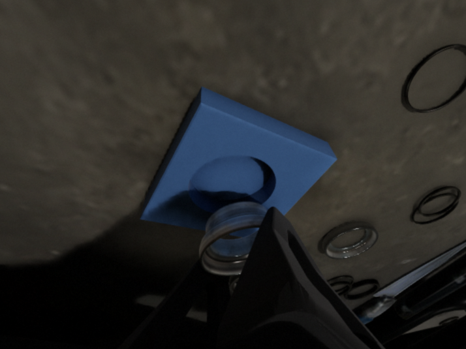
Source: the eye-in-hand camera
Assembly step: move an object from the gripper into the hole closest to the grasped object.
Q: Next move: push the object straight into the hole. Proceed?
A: Not yet. Tilt the object's rear end 5° to the left, pivoting on its leading end. Move the object 18 mm nearer to the camera. Then guide it straight in.
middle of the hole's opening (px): (233, 187)
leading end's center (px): (238, 222)
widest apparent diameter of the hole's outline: 88 px
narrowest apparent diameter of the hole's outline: 59 px
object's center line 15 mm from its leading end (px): (243, 248)
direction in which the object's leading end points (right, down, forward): [-0.26, -0.59, 0.76]
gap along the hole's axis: 9 mm
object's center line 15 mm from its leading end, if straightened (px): (240, 248)
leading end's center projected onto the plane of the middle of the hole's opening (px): (236, 208)
